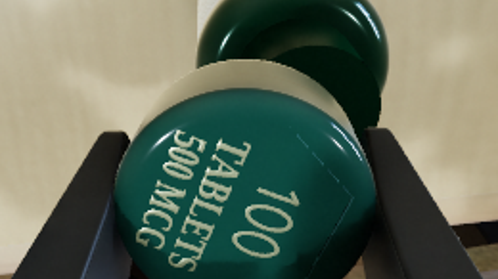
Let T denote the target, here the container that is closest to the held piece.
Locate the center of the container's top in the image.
[310, 113]
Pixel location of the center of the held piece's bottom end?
[245, 164]
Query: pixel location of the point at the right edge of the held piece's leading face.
[355, 139]
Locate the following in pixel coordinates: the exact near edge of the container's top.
[295, 47]
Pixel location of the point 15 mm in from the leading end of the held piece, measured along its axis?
[244, 209]
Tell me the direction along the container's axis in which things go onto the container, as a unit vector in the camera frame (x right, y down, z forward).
[-0.06, -0.48, 0.88]
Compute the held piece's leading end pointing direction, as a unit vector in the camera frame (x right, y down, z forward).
[0.03, -0.41, 0.91]
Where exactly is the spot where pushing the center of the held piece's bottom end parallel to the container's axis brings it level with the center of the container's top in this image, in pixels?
[238, 111]
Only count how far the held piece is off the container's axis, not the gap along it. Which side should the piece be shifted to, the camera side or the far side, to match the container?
The far side, 5.0 mm.
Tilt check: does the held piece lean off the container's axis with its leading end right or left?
right
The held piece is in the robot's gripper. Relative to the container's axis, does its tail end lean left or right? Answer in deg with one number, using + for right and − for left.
-4
